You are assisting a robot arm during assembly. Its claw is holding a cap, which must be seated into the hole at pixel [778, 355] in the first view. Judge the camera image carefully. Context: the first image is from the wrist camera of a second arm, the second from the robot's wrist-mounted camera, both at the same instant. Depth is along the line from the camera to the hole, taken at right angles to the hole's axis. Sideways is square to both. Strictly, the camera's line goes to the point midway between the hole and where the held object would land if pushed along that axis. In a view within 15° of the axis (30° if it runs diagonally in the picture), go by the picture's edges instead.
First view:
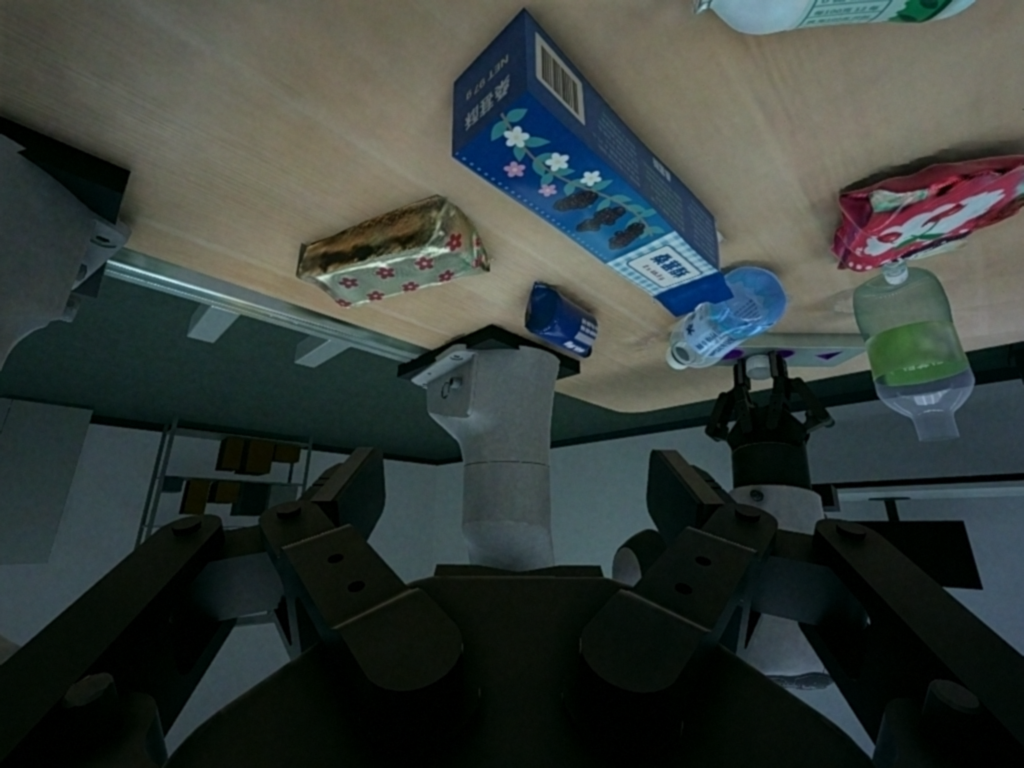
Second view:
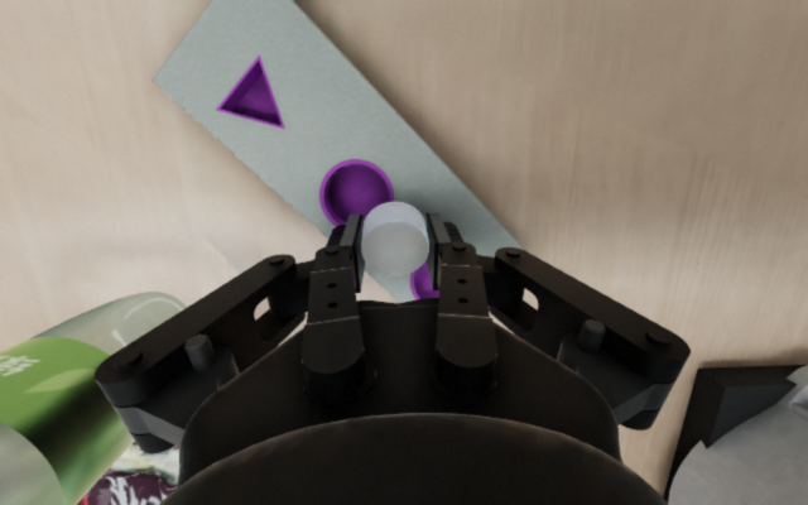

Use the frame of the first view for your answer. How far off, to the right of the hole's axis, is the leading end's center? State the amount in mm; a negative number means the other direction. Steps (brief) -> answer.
Leading end at [759, 362], hole at [778, 355]
Gap along the axis ≈ 8.8 mm
Pushed straight in, it lands at [758, 355]
Its miss has a component of 19.6 px left
Scale that way ≈ 0.92 px/mm
Offset = 19.6 / 0.92 = 21.3 mm
Final answer: -21.3
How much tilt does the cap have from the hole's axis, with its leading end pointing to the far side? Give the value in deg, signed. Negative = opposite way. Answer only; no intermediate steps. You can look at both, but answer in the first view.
18
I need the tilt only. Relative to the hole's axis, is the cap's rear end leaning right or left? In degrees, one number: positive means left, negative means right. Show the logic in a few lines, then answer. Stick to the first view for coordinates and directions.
Leading end at [759, 362]
10 mm back along its center line: [759, 368]
If it were straight, that would be at [760, 369]
The difference has a component of 0.7 px left
At about 0.92 px/mm, that's 0.7 / 0.92 = 0.8 mm
Its rear end leans asin(0.8 / 10) = 5° that way, so its leading end points right
Final answer: 5
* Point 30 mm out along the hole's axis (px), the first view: [782, 377]
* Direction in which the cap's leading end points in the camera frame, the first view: [0.24, -0.83, 0.51]
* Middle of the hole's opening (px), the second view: [356, 197]
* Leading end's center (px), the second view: [394, 230]
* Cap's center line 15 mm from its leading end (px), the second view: [395, 247]
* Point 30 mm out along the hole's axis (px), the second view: [349, 205]
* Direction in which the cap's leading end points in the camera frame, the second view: [-0.04, -0.57, 0.82]
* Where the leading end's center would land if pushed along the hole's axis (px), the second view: [394, 226]
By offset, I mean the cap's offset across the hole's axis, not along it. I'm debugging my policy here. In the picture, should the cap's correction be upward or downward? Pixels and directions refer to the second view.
Upward
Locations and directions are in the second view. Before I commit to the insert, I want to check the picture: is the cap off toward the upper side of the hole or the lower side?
It's off toward the lower side in the picture.
